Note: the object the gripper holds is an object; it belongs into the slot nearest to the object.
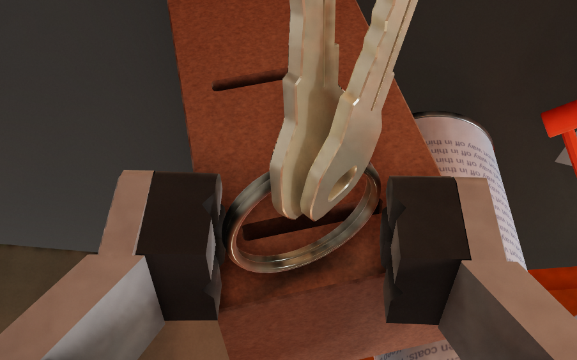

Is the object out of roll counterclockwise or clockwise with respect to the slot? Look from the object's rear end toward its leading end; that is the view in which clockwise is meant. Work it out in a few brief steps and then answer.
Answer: Across its leading end, its midline runs from [266, 272] to [330, 249]
Matched to the slot, that would run from [264, 266] to [332, 255]
So it's rolled about 12° counterclockwise
Final answer: Counterclockwise
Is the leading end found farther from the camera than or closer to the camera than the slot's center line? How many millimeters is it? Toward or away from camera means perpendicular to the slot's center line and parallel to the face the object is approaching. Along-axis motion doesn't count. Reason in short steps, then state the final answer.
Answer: Leading end at [298, 260], slot at [313, 218]
Gap along the axis ≈ 2.0 mm
Pushed straight in, it lands at [299, 266]
Its miss has a component of 47.2 px closer to the camera
Scale that way ≈ 4.46 px/mm
Offset = 47.2 / 4.46 = 10.6 mm
Final answer: Closer, 10.6 mm
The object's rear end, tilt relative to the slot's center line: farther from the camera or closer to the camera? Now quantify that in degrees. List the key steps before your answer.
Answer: If it were straight, the object would be seen about 34° from end-on
It's seen about 33° from end-on
Its rear end leans 34 - 33 = 1° closer to the camera, so its leading end points farther from the camera
Final answer: Closer, 1°
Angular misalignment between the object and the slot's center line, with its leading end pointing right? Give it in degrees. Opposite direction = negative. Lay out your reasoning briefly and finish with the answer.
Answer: Leading end at [298, 260]
50 mm back along its center line: [321, 16]
If it were straight, that would be at [276, 13]
The difference has a component of 44.6 px right
At about 8.86 px/mm, that's 44.6 / 8.86 = 5.0 mm
Its rear end leans asin(5.0 / 50) = 6° that way, so its leading end points left
Final answer: -6
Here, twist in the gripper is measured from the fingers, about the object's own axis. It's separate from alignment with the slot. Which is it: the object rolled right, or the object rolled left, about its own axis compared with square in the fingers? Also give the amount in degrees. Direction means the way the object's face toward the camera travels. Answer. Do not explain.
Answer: Right, 25°
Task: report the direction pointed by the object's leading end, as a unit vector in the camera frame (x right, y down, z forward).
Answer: [-0.06, 0.62, 0.78]
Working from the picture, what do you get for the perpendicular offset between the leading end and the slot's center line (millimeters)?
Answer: 11.1 mm
